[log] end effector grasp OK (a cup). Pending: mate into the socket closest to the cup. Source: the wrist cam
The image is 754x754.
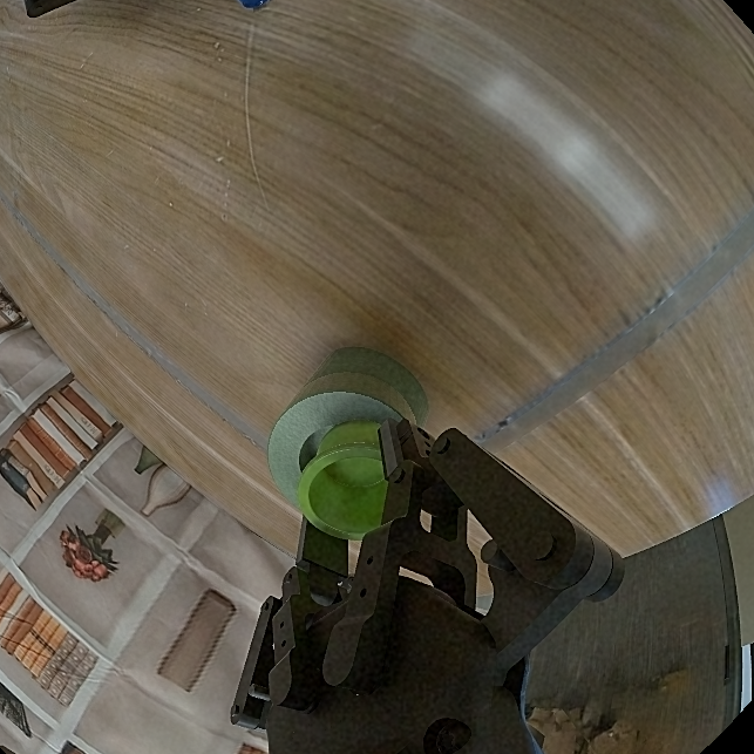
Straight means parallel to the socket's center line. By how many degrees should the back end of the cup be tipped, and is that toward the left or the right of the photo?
5°, toward the left.
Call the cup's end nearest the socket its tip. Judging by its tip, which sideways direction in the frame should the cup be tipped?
Right
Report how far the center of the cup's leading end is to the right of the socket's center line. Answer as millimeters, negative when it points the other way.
7.0
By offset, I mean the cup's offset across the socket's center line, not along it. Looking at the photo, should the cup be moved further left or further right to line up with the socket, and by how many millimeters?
Further left, 7.0 mm
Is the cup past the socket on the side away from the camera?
No
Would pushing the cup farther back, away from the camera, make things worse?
No
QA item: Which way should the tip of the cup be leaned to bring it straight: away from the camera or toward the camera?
The tip should be leaned 3° away from the camera.
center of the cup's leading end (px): (359, 454)
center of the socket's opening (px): (342, 465)
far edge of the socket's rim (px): (336, 500)
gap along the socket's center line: 4.8 mm
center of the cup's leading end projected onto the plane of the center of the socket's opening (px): (359, 450)
